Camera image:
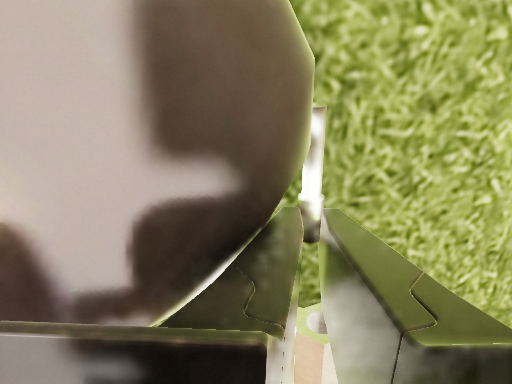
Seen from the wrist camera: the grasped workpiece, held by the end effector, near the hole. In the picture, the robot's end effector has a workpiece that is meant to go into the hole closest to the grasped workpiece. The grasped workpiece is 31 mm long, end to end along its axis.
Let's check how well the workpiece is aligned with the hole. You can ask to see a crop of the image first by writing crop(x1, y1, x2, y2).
crop(140, 70, 450, 380)
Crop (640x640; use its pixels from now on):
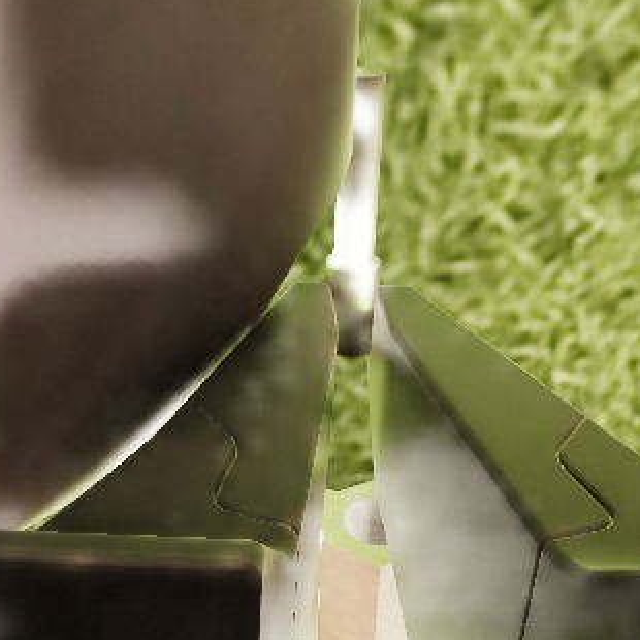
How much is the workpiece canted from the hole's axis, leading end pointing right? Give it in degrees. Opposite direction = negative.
0
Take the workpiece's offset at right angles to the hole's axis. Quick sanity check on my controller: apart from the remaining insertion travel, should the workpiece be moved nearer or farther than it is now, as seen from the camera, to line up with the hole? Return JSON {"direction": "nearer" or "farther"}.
{"direction": "farther"}
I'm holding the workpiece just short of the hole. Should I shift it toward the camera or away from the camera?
I should shift it away from the camera.
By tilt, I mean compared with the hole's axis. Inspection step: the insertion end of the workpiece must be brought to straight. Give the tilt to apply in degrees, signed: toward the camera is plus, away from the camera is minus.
-2°
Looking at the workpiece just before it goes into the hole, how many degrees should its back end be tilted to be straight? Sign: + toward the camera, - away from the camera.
+2°
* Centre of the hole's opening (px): (377, 520)
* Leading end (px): (348, 343)
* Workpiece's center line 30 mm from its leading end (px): (363, 81)
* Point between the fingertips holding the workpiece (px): (341, 328)
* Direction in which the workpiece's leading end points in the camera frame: [0.00, 0.91, 0.42]
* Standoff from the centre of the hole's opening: 26.9 mm
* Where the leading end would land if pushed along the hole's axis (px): (340, 527)
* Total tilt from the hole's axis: 2 degrees
